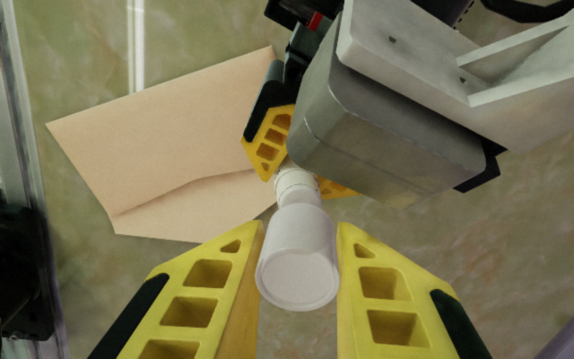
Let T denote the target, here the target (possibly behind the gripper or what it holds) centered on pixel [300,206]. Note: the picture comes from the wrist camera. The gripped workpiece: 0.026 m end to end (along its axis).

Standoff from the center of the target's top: 27.9 mm
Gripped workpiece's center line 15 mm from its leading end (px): (298, 256)
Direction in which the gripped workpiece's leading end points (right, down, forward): [0.09, -0.42, 0.90]
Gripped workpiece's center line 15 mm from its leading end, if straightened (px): (304, 257)

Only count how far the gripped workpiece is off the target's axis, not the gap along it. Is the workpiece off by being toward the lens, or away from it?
Toward the lens, 6.2 mm.

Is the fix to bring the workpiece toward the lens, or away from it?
Away from the lens, 6.2 mm.
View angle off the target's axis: 31 degrees

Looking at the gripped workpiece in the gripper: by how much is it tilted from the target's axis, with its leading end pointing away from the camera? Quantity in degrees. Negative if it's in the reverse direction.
1
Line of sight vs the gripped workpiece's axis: 36 degrees
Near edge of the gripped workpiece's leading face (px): (296, 202)
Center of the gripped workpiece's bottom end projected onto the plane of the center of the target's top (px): (295, 196)
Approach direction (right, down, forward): [-0.04, -0.43, 0.90]

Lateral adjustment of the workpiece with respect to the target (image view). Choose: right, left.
Right

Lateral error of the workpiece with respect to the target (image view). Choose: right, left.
Left
